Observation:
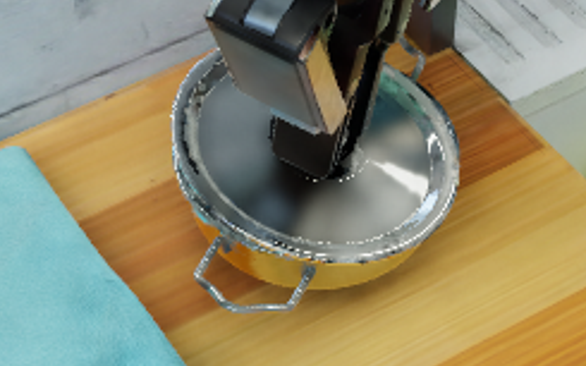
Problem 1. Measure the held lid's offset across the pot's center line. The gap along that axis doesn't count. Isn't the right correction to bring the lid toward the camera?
No
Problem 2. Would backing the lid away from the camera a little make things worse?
No
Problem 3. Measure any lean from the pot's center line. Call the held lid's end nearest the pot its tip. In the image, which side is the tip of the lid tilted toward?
Left
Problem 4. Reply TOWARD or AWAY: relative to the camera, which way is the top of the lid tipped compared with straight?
TOWARD
